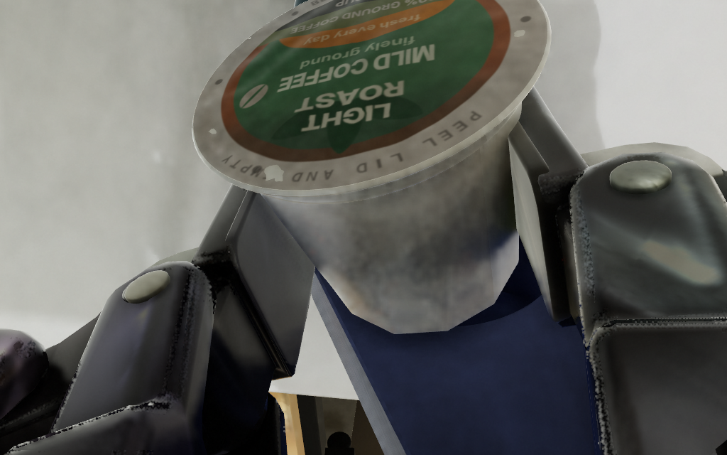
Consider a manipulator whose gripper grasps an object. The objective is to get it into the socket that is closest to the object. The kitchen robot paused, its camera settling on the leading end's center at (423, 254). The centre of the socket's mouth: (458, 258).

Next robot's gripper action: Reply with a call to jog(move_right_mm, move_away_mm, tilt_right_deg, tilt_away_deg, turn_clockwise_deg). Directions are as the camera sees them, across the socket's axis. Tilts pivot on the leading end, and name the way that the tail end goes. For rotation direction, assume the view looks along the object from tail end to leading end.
jog(7.0, 9.8, 4, 15, 0)
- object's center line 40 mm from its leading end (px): (367, 89)
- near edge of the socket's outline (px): (473, 324)
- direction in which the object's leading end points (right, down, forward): [0.28, 0.64, 0.72]
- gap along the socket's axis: 9.7 mm
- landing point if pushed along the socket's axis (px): (430, 291)
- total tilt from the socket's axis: 16°
